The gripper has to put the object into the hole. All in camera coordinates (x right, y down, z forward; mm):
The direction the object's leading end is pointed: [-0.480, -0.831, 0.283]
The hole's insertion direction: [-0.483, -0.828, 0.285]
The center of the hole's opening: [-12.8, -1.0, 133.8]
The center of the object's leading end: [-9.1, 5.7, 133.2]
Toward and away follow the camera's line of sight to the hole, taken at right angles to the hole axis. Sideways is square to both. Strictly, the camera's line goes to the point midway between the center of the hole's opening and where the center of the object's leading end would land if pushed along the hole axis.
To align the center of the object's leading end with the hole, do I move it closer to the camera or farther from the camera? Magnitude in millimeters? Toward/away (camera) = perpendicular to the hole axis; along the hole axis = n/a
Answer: 1.7 mm closer

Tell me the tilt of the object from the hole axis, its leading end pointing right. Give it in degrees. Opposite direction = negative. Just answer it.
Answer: 0

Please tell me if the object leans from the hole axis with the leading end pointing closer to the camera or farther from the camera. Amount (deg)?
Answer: 0°
